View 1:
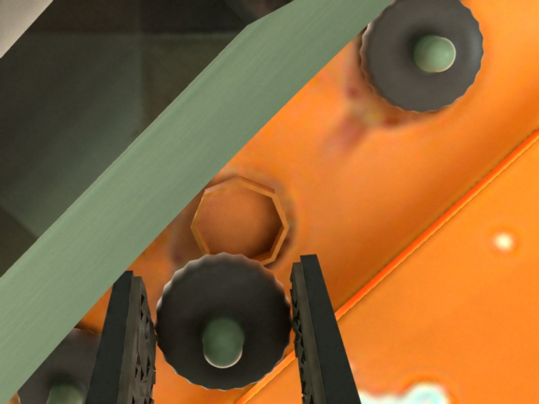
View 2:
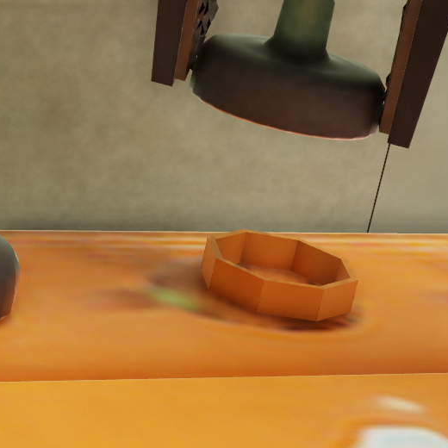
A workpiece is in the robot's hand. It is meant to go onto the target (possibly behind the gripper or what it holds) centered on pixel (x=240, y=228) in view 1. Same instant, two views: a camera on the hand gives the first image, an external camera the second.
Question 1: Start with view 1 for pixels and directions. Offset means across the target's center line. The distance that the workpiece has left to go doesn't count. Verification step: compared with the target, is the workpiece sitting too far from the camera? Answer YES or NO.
YES

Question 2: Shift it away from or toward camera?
Toward

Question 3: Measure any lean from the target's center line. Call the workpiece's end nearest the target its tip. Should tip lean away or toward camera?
toward

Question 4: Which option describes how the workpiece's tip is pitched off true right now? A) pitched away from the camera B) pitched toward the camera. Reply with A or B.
A

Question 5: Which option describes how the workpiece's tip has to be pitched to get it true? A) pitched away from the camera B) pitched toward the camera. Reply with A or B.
B

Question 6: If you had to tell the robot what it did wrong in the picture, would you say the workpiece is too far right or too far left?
I'd say it's too far left.

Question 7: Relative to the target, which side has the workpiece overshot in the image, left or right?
Left

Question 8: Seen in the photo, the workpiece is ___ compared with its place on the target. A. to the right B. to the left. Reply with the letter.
B
